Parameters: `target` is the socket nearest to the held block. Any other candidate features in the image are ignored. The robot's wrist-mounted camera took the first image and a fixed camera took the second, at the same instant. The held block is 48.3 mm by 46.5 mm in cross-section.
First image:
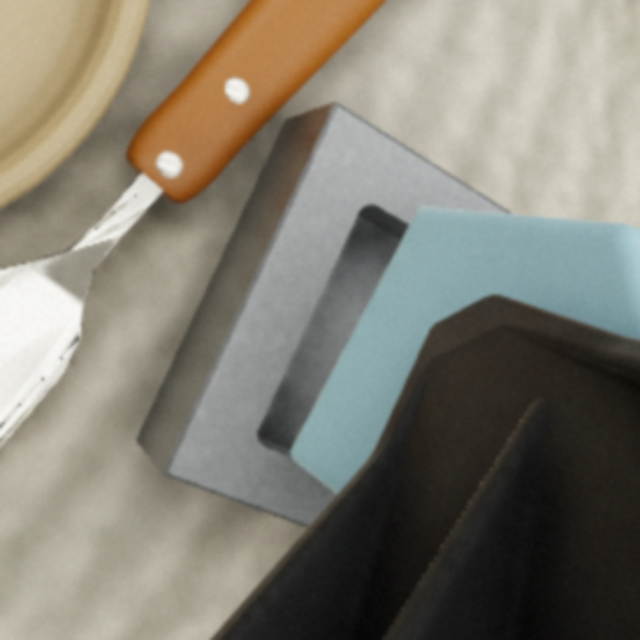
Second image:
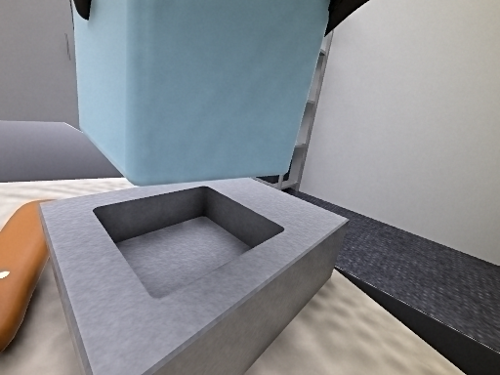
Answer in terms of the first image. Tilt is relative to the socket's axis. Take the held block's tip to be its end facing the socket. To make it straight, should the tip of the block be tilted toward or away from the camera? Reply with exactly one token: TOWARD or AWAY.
AWAY
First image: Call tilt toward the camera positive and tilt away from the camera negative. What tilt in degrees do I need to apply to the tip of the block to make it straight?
-4°
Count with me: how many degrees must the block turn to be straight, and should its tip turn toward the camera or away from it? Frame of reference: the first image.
4 degrees, away from the camera.
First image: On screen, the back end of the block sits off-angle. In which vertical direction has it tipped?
Down
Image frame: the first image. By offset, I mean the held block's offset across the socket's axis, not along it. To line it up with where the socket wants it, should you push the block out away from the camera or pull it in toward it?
Push out
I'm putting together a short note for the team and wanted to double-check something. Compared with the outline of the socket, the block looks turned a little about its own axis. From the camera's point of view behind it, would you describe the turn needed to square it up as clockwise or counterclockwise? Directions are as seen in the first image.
Counterclockwise
